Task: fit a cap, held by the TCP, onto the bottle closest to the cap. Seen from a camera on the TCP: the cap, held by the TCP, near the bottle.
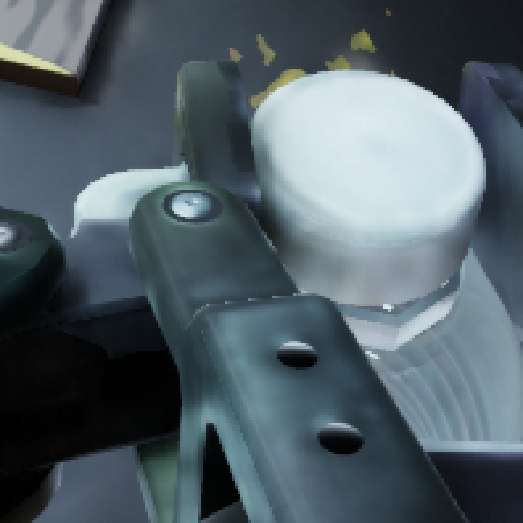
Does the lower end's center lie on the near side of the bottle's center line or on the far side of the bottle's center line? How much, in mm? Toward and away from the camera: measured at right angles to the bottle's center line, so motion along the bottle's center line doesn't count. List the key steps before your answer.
Lower end at [354, 211], bottle at [373, 236]
Gap along the axis ≈ 4.2 mm
Pushed straight on, it lands at [350, 226]
Its miss has a component of 3.1 px to the far side
Scale that way ≈ 7.05 px/mm
Offset = 3.1 / 7.05 = 0.4 mm
So: Far side, 0.4 mm
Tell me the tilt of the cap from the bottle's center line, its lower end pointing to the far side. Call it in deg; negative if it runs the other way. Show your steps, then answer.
Lower end at [354, 211]
10 mm back along its center line: [363, 156]
If it were straight, that would be at [362, 174]
The difference has a component of 19.3 px to the far side
At about 7.25 px/mm, that's 19.3 / 7.25 = 2.7 mm
Its rear end leans asin(2.7 / 10) = 16° that way, so its lower end points to the near side
So: -16
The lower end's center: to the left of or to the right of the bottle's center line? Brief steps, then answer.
Lower end at [354, 211], bottle at [373, 236]
Gap along the axis ≈ 4.2 mm
Pushed straight on, it lands at [350, 226]
Its miss has a component of 24.8 px left
Scale that way ≈ 7.88 px/mm
Offset = 24.8 / 7.88 = 3.1 mm
So: Left
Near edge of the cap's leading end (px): [329, 302]
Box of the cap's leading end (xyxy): [238, 129, 471, 307]
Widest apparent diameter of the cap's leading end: 236 px
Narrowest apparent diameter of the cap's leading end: 174 px
